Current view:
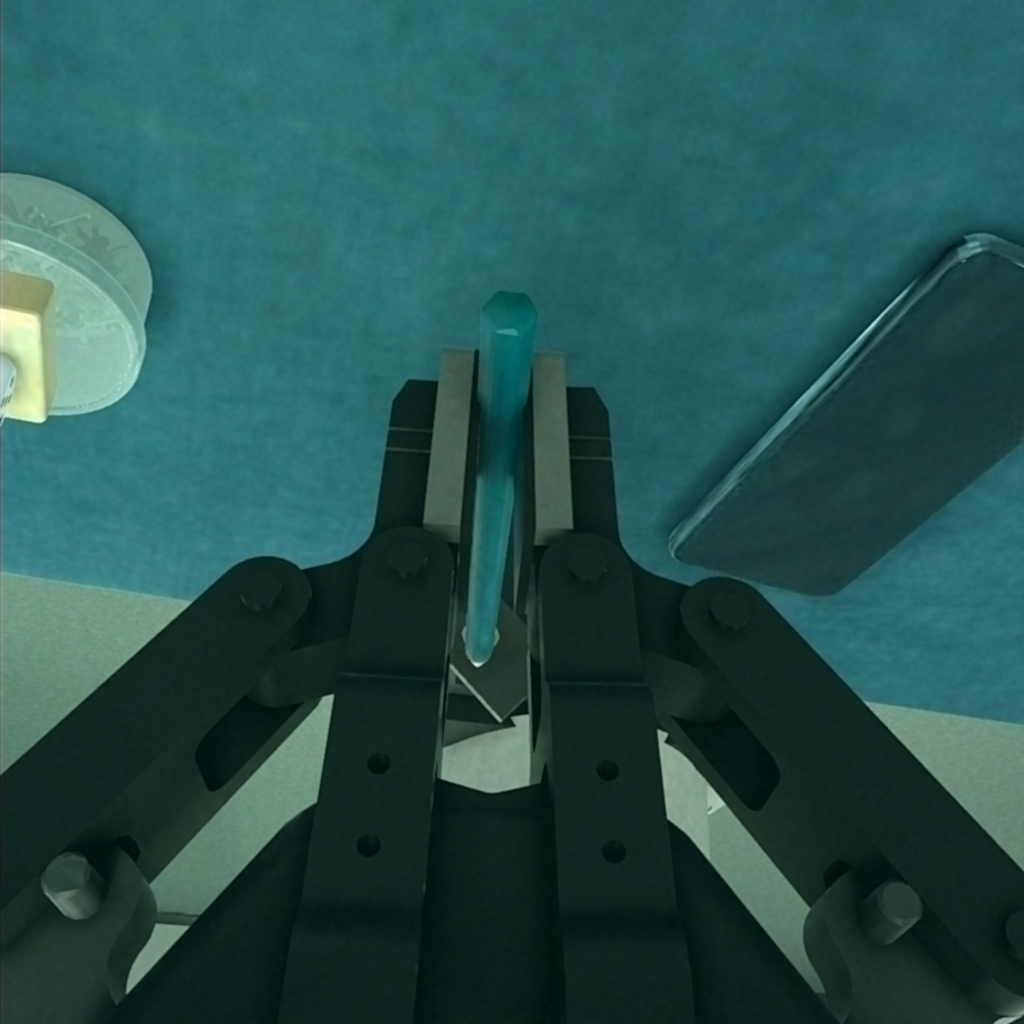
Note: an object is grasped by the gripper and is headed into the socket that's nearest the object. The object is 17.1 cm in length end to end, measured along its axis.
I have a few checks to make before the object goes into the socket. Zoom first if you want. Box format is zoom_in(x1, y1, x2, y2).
zoom_in(410, 580, 580, 750)
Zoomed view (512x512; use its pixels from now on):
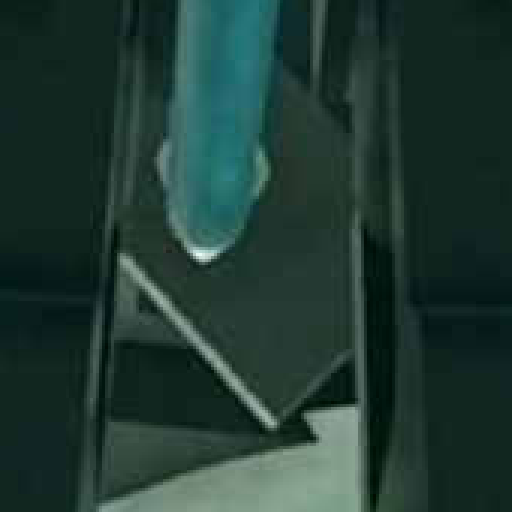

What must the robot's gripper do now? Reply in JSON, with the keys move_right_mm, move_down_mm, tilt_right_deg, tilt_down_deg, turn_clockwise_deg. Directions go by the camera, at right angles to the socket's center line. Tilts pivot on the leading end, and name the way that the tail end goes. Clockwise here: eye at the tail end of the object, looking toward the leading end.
{"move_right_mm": 0.9, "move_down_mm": -9.0, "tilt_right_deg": -1, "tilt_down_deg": 11, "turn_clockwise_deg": 0}

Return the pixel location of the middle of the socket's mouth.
(212, 166)

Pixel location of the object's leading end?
(202, 259)

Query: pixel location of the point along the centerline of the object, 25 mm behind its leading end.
(210, 181)

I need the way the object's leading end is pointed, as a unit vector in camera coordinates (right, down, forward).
[-0.06, 0.41, 0.91]

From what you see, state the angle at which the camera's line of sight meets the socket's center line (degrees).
5.7

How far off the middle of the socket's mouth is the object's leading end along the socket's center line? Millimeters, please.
Can't tell exactly when looking along the axis: probably 0 to 14 mm. A side view would settle it.

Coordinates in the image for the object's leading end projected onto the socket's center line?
(212, 163)

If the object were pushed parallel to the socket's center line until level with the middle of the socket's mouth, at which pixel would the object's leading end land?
(202, 261)
